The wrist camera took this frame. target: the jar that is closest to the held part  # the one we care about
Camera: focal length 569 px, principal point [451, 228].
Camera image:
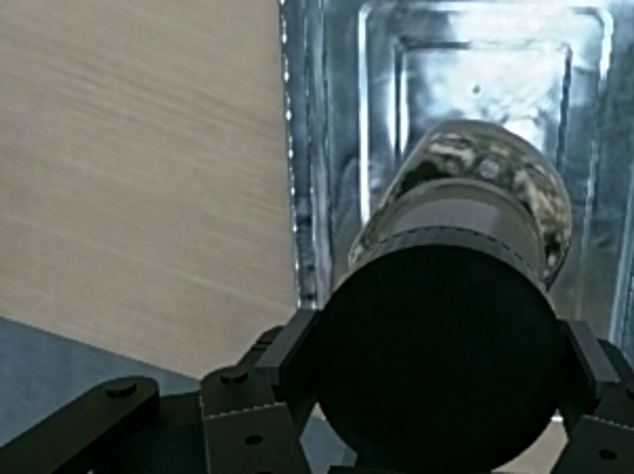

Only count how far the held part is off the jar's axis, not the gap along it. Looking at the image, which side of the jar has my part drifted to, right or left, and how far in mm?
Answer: Left, 3 mm

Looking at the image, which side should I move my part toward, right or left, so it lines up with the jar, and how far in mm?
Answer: Right, 3 mm

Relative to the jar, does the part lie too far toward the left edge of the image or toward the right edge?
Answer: It lies too far toward the left edge.

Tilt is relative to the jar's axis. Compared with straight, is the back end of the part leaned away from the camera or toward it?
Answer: Toward the camera

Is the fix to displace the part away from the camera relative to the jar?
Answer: No

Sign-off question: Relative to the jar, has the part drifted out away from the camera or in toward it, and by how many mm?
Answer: Out away from the camera, 3 mm
